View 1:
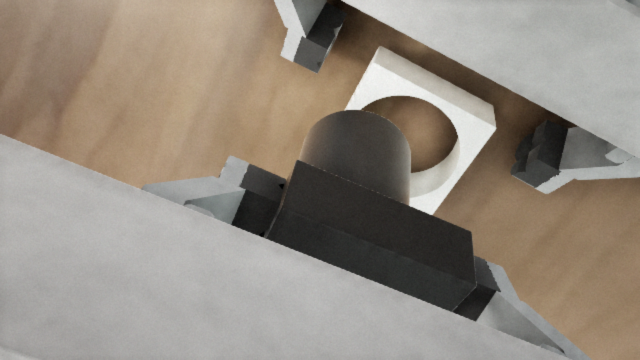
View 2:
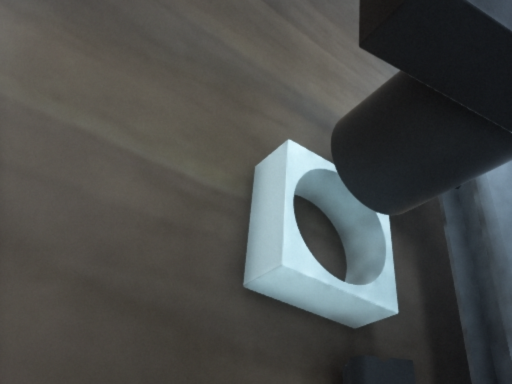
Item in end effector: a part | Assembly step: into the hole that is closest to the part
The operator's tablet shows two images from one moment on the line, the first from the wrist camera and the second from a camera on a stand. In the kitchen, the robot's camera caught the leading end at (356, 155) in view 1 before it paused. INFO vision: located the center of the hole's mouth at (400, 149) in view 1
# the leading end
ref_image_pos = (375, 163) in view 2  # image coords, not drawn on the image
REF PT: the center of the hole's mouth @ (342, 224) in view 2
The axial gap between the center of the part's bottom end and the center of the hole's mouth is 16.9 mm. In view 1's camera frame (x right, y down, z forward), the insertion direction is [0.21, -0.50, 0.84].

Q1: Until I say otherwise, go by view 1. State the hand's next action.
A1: Swing the part's tail end 5 degrees to the left and 7 degrees nearer to the camera, pivoting on its leading end. Move the part 14 mm to the right and 3 mm further from the camera. Then push it straight in.
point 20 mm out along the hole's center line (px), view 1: (395, 177)
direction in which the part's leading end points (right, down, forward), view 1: [0.15, -0.62, 0.77]
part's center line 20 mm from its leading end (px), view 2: (422, 132)
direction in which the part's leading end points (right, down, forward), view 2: [-0.48, 0.38, 0.79]
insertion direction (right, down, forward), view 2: [-0.58, 0.44, 0.69]
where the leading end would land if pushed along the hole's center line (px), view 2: (338, 186)
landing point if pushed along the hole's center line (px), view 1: (363, 133)

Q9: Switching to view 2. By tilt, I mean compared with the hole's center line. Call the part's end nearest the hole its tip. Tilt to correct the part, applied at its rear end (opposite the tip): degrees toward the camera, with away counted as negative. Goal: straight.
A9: -9°

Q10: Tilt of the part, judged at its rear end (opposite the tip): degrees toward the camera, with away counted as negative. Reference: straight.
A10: 9°

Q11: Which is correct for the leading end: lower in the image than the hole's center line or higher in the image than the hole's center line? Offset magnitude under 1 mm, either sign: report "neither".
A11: higher

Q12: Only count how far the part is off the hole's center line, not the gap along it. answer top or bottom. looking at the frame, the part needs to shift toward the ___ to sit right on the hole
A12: bottom
